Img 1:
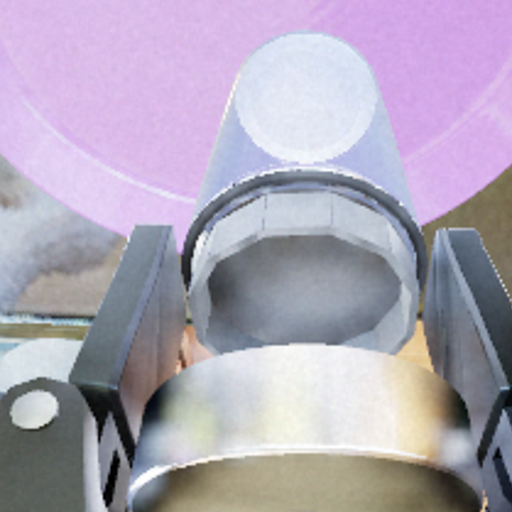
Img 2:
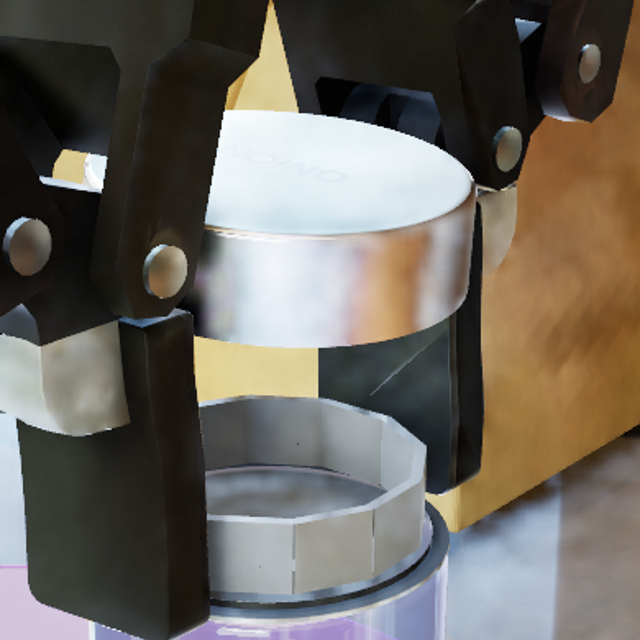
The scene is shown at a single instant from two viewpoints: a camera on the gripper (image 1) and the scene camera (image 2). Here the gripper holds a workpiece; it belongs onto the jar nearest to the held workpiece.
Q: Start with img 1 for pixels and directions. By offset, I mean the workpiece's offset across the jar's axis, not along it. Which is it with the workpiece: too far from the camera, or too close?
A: Too far from the camera, 1 mm.
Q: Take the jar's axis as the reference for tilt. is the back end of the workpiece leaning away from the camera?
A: yes
